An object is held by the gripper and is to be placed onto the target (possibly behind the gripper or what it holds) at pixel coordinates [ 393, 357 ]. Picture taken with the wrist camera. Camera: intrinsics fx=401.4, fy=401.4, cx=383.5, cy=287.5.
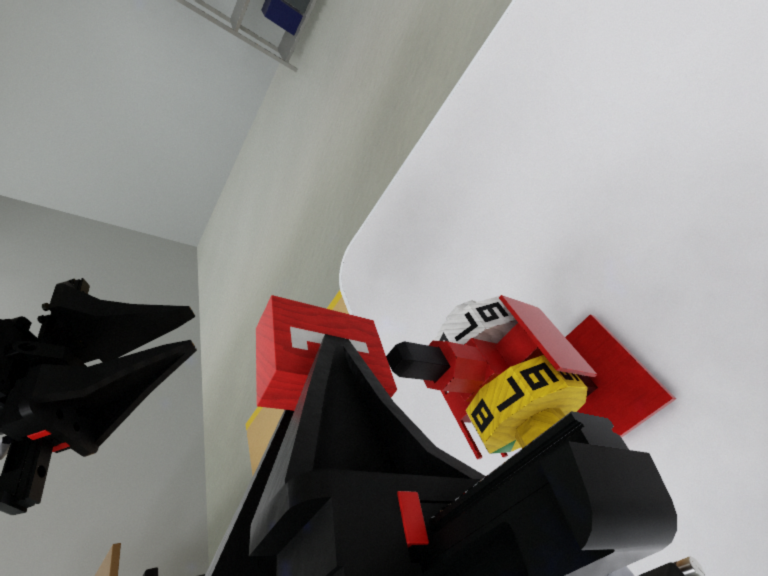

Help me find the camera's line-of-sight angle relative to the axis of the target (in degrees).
49.6
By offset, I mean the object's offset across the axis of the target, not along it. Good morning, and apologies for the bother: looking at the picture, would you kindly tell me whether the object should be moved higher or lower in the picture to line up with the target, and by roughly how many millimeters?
Higher, by 5.2 mm
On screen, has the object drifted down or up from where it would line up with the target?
Down
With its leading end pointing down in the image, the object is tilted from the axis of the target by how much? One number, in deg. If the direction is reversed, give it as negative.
2.7
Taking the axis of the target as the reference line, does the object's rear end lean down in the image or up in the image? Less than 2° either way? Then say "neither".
Up
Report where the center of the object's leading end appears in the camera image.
(374, 366)
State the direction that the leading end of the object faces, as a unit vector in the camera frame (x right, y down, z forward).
[0.84, 0.25, 0.48]
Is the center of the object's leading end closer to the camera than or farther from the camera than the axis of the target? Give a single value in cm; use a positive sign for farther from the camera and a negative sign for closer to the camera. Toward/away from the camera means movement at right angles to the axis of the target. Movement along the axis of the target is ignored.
-0.21
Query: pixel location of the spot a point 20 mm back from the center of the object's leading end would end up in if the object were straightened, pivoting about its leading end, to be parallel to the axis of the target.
(335, 362)
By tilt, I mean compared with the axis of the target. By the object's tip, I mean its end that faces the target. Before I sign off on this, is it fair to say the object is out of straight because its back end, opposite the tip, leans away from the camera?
Yes
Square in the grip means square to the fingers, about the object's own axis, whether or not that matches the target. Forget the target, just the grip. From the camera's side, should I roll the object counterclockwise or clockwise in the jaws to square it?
clockwise
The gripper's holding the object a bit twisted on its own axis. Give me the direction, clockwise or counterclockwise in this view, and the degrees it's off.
Counterclockwise, 4.9°
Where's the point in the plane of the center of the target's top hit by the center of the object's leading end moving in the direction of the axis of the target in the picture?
(395, 369)
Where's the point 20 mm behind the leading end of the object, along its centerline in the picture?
(332, 359)
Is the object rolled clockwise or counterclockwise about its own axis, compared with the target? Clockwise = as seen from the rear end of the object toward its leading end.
Counterclockwise
